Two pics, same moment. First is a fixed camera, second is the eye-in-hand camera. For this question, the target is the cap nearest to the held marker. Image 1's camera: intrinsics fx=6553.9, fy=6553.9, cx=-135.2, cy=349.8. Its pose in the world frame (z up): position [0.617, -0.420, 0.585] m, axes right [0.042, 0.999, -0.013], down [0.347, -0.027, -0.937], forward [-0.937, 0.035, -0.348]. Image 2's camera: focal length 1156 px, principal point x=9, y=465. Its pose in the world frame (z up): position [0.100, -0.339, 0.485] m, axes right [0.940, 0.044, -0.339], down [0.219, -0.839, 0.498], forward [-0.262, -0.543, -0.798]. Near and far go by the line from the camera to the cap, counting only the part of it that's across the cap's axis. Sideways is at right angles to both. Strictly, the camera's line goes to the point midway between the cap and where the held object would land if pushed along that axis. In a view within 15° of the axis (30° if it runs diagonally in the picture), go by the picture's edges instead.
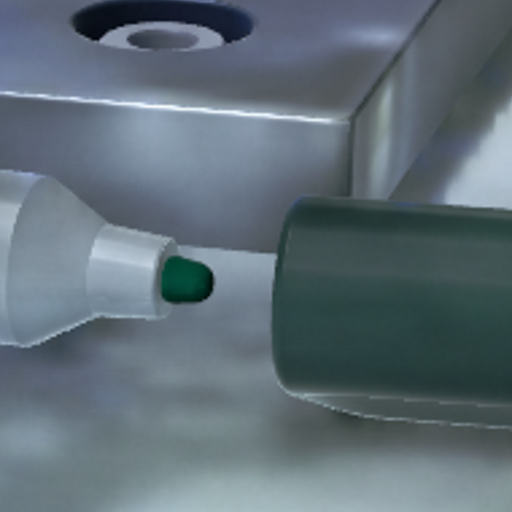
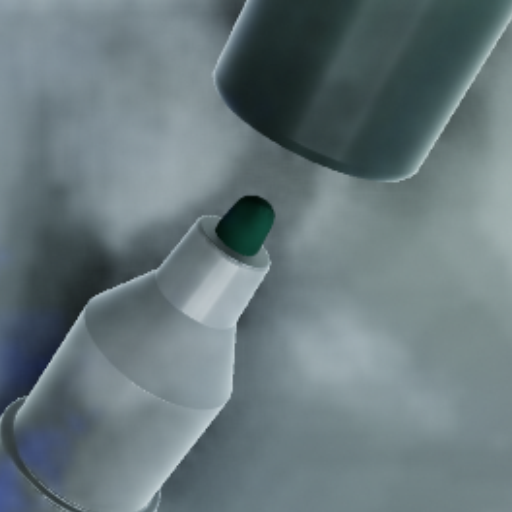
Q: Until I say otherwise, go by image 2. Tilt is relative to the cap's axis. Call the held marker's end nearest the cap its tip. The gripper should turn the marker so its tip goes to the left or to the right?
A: So the tip goes to the left.
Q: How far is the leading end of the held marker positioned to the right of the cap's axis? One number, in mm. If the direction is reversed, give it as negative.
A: -0.5
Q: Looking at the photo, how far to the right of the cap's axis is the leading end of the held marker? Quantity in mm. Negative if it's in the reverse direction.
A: -0.5
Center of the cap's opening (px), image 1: x=291, y=293
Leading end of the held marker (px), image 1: x=212, y=284
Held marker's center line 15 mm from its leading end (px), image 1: x=48, y=262
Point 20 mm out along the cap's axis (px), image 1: x=64, y=276
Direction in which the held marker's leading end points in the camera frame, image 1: [0.92, 0.13, -0.36]
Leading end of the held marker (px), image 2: x=263, y=201
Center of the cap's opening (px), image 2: x=312, y=123
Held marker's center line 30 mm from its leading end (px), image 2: x=83, y=456
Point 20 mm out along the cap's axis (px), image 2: x=199, y=333
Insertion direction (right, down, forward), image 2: [0.33, -0.73, -0.60]
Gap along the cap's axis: 7.0 mm
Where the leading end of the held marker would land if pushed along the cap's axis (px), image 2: x=306, y=121
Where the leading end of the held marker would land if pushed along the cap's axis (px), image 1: x=292, y=290
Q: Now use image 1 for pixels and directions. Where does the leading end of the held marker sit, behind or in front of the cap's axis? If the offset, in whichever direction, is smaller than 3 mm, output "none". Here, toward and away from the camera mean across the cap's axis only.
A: none
